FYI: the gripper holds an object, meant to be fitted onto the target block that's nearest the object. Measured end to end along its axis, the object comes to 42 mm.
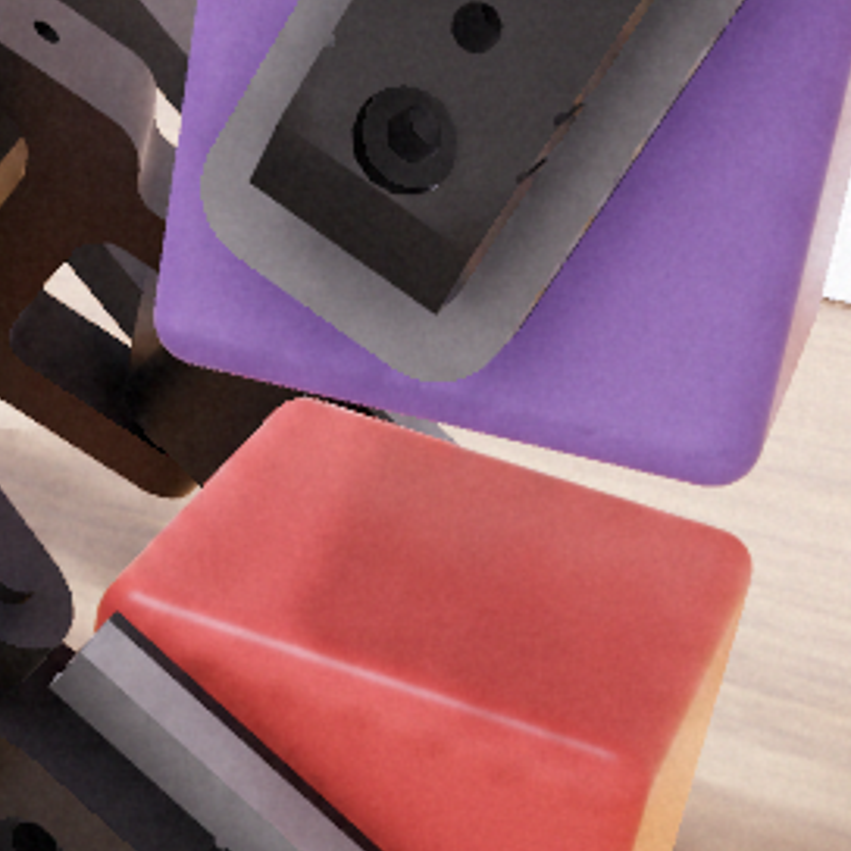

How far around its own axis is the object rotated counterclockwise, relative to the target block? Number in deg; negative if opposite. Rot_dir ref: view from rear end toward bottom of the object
+3

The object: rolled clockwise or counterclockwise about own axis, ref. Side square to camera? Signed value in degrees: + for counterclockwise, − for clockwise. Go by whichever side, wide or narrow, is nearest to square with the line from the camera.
-9
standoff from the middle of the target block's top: 1.73 cm
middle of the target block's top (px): (449, 555)
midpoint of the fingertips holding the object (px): (474, 151)
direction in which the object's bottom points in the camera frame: [-0.15, 0.91, 0.39]
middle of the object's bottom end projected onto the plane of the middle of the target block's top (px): (451, 556)
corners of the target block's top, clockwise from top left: (292, 382), (759, 530), (643, 768), (100, 583)

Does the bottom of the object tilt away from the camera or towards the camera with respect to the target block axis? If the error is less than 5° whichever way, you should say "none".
towards

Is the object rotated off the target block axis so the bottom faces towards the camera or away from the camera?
towards
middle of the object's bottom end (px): (498, 351)

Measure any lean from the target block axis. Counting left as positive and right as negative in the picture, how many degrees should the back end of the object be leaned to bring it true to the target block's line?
-2°
